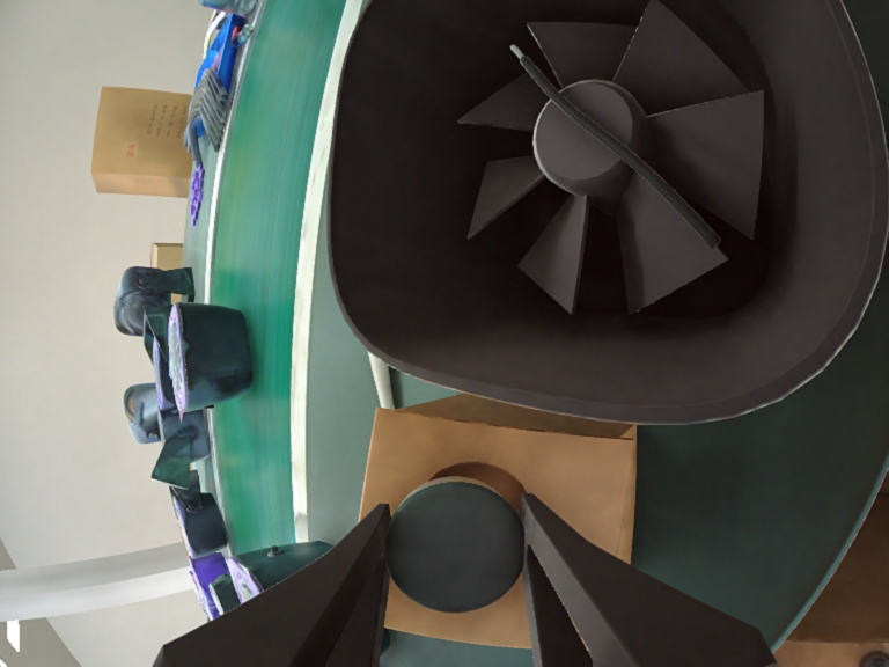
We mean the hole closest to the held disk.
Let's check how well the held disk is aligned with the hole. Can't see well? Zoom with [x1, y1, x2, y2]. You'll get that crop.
[320, 397, 590, 667]
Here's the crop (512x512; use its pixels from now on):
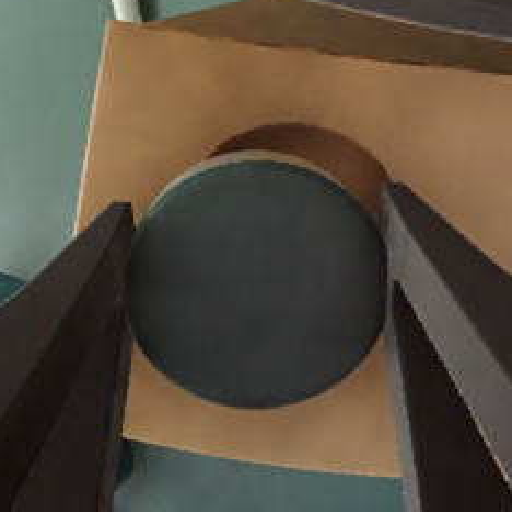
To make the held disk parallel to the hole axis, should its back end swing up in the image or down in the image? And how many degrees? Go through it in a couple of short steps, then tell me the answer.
Leading end at (255, 266)
10 mm back along its center line: (256, 283)
If it were straight, that would be at (250, 282)
The difference has a component of 0.9 px down in the image
At about 6.34 px/mm, that's 0.9 / 6.34 = 0.1 mm
Its back end leans asin(0.1 / 10) = 1° that way, so its leading end points up in the image
Answer: Up, 1 degree
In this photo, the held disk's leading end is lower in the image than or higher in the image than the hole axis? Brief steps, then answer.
Leading end at (255, 266), hole at (289, 239)
Gap along the axis ≈ 7.5 mm
Pushed straight in, it lands at (258, 256)
Its miss has a component of 16.5 px down in the image
Scale that way ≈ 5.61 px/mm
Offset = 16.5 / 5.61 = 2.9 mm
Answer: Lower
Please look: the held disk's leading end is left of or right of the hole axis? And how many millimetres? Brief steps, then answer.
Leading end at (255, 266), hole at (289, 239)
Gap along the axis ≈ 7.5 mm
Pushed straight in, it lands at (258, 256)
Its miss has a component of 30.7 px left
Scale that way ≈ 5.95 px/mm
Offset = 30.7 / 5.95 = 5.2 mm
Answer: Left, 5.2 mm
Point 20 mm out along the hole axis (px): (285, 267)
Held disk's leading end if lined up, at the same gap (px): (288, 249)
